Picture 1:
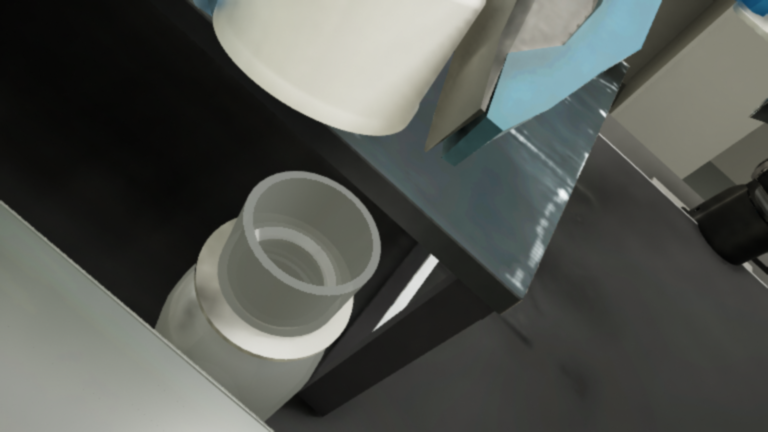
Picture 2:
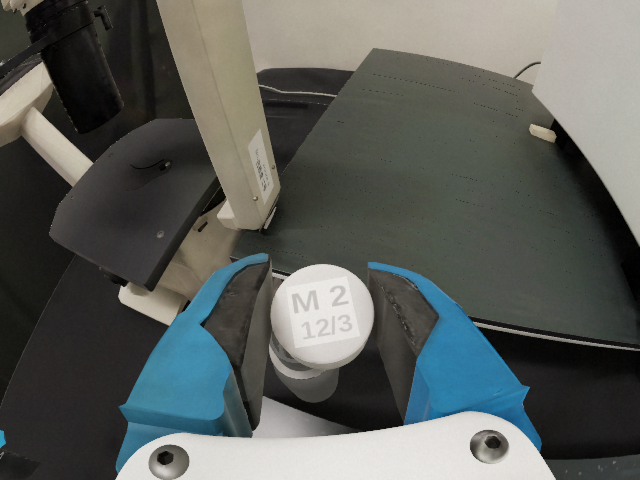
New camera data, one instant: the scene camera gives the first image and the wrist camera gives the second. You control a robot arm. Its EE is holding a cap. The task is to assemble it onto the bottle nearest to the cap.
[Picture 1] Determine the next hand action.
Swing the cap's top 9.2° nearer to the camera, pivoting on its lower end. Move the cap 17.2 mm to the right and 6.5 mm nearer to the camera. Then guide it straight on.
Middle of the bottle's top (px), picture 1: [316, 229]
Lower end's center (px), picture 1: [320, 61]
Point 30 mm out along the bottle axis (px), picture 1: [372, 148]
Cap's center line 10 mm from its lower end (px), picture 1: [344, 16]
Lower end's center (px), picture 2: [324, 325]
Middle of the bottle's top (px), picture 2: [297, 334]
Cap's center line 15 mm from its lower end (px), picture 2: [323, 318]
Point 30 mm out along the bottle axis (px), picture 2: [291, 315]
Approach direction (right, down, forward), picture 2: [0.04, 0.60, 0.80]
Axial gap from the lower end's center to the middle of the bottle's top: 36.3 mm
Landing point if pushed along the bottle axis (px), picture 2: [326, 346]
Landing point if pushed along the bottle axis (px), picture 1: [263, 175]
